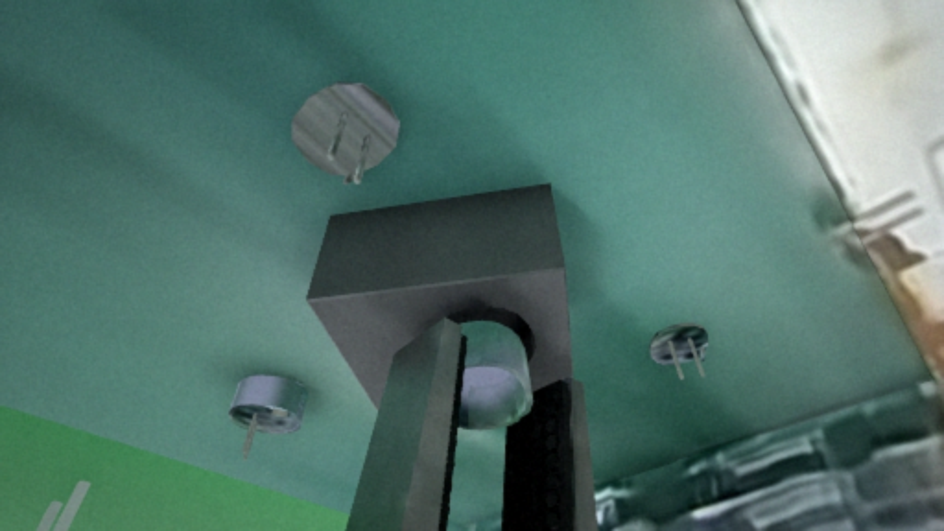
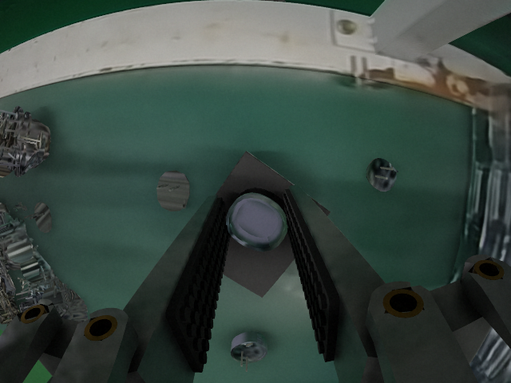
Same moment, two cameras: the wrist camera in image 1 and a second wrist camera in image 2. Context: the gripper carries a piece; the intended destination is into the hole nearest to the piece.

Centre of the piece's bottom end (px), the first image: [479, 355]
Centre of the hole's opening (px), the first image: [485, 343]
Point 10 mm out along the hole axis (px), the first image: [486, 377]
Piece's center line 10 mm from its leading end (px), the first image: [481, 388]
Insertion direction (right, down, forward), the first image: [0.00, -0.72, 0.69]
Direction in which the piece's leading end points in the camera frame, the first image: [-0.04, -0.66, 0.75]
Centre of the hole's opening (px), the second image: [260, 215]
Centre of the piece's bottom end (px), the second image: [257, 218]
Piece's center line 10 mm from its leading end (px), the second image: [257, 222]
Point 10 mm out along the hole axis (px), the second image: [261, 220]
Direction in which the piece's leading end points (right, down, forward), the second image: [0.02, -0.07, 1.00]
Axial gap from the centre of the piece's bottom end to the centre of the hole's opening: 4.1 mm
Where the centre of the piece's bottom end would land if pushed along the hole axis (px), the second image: [257, 216]
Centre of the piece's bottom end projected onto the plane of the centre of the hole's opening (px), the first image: [479, 341]
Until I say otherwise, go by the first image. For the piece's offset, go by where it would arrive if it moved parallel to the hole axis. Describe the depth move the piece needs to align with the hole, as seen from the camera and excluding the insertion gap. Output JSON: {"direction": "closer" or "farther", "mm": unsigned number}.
{"direction": "farther", "mm": 0.8}
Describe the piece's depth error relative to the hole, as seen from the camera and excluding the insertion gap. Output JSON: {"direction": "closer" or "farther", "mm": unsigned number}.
{"direction": "closer", "mm": 0.8}
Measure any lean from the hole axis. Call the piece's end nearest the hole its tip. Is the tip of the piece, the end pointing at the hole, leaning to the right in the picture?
No
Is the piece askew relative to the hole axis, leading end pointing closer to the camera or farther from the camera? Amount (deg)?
5° farther
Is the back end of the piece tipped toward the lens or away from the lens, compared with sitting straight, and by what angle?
Toward the lens, 5°
